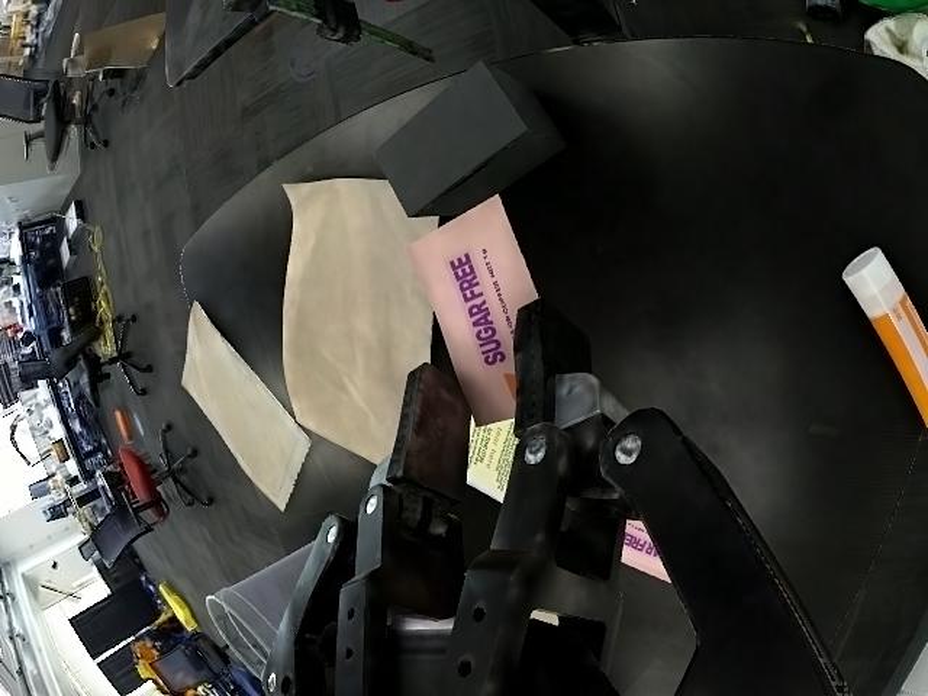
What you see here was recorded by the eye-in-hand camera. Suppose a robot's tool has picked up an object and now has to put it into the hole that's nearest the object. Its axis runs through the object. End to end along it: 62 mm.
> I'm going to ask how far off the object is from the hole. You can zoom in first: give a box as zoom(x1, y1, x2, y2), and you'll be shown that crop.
zoom(280, 30, 670, 420)
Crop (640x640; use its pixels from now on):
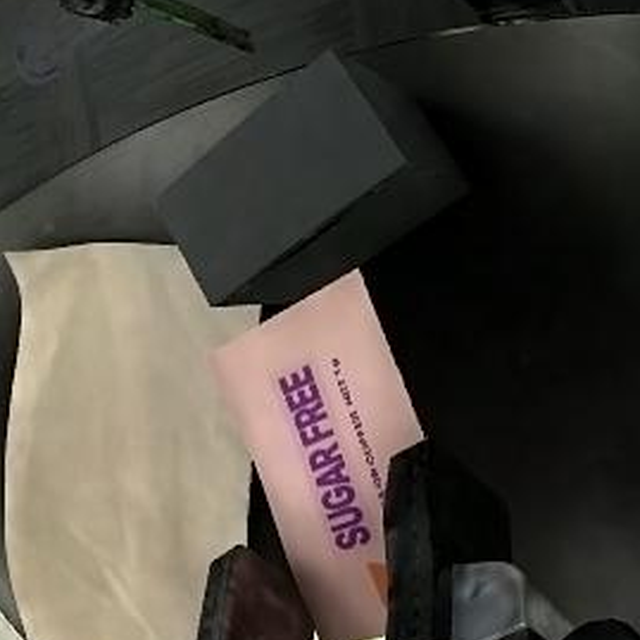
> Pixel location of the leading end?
(279, 312)
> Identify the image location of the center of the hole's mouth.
(311, 240)
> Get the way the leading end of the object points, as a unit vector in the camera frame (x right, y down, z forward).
[-0.35, -0.94, 0.02]
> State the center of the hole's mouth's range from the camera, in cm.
16.9 cm
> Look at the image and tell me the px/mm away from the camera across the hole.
1.4
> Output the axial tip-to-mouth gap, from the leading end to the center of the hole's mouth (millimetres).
17.1 mm
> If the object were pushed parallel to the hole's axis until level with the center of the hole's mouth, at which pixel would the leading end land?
(235, 234)
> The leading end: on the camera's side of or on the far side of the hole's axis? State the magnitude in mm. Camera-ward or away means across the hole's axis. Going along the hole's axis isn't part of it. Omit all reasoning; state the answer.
Camera's side, 25.4 mm
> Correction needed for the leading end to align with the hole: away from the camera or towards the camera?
Away
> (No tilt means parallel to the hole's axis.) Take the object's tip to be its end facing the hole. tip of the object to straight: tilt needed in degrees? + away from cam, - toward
-2.0°
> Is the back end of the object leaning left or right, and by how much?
Left, 7.4°
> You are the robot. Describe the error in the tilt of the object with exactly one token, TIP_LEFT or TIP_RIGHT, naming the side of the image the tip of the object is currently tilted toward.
TIP_RIGHT
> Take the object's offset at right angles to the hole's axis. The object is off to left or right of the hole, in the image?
Left
